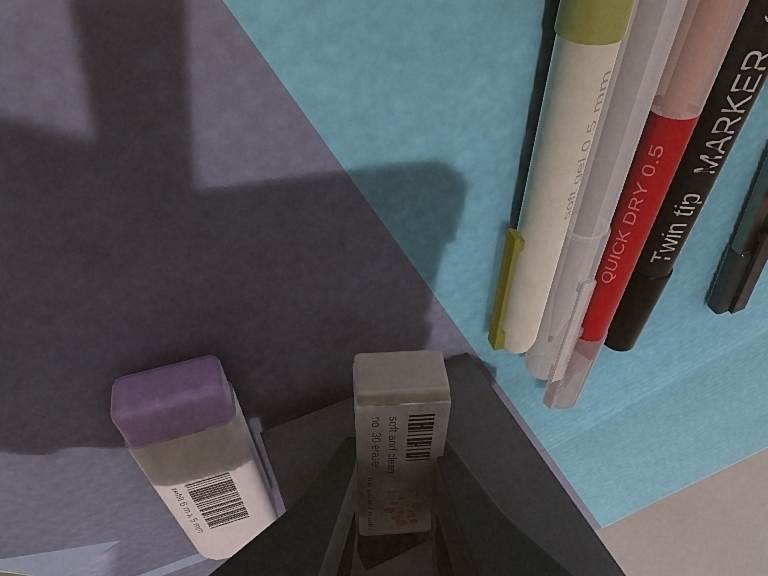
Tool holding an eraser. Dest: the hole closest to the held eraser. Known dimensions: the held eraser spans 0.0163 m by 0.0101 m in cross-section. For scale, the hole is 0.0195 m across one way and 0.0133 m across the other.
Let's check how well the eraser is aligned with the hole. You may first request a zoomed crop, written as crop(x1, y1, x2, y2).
crop(230, 256, 550, 576)
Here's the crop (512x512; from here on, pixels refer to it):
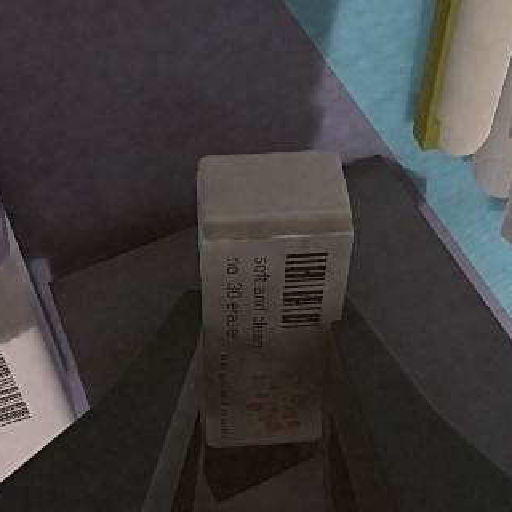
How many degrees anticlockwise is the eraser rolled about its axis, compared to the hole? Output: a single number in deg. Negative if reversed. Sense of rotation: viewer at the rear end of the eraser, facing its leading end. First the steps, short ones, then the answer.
Across its leading end, its midline runs from (207, 418) to (315, 410)
Matched to the hole, that would run from (212, 436) to (309, 393)
So it's rolled about 20° clockwise
So: -20
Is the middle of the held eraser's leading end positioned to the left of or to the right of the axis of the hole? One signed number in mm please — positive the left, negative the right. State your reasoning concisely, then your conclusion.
Leading end at (261, 414), hole at (260, 429)
Gap along the axis ≈ 1.5 mm
Pushed straight in, it lands at (261, 418)
Its miss has a component of 1.3 px to the right
Scale that way ≈ 6.89 px/mm
Offset = 1.3 / 6.89 = 0.2 mm
So: -0.2
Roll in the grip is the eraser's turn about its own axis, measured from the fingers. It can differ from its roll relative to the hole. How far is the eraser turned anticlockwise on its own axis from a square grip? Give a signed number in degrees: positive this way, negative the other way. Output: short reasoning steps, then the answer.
Across its leading end, its midline runs from (207, 418) to (315, 410)
Square in the fingers, that would run from (207, 412) to (315, 416)
So it's rolled about 6° anticlockwise
So: 6
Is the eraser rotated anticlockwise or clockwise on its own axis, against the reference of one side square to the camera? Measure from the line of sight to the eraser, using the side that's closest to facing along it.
Anticlockwise
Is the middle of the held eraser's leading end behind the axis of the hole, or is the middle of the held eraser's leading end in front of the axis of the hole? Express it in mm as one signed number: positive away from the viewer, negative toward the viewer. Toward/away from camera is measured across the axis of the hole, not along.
1.6
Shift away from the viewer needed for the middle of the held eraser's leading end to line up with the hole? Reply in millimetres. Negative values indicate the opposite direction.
-1.6
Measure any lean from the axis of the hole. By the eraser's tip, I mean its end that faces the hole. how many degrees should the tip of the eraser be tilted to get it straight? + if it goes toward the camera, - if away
-5°
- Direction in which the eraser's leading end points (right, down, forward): [-0.01, 0.76, 0.65]
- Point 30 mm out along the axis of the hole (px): (263, 334)
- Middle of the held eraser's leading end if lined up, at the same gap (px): (260, 425)
